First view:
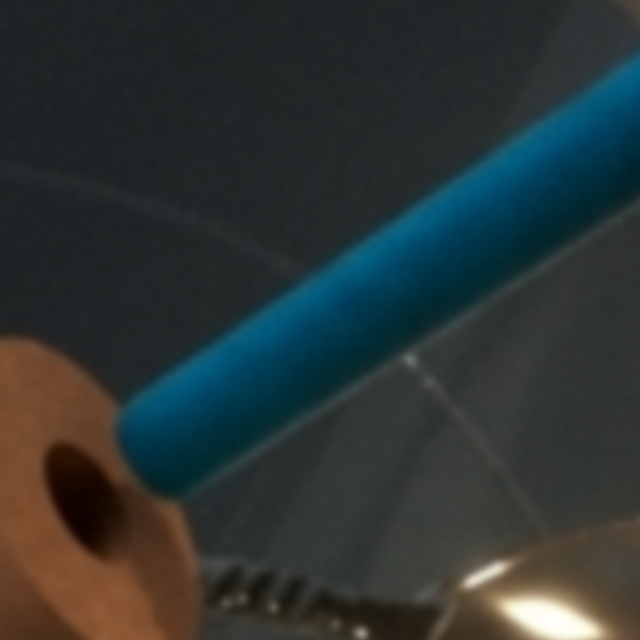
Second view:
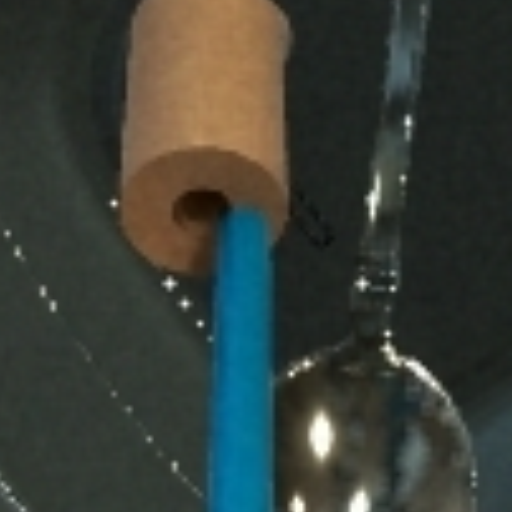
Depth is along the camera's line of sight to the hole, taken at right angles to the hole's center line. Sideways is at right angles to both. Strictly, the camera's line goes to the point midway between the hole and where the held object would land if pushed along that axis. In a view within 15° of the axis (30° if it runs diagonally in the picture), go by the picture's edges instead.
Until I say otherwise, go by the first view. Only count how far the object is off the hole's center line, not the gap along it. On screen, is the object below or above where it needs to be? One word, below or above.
above
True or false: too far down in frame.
False
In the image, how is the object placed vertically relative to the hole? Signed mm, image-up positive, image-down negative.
+0.7 mm
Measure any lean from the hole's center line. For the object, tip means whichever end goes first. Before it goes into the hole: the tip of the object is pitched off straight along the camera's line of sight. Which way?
Away from the lens
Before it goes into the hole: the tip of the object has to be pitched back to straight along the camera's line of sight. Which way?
Toward the lens
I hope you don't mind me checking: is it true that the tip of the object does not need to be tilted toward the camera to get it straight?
No
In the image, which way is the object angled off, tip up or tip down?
Tip down
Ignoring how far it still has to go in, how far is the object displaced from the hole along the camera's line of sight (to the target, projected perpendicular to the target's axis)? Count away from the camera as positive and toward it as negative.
+5.7 mm
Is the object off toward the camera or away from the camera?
away from the camera
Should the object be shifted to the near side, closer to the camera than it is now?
Yes
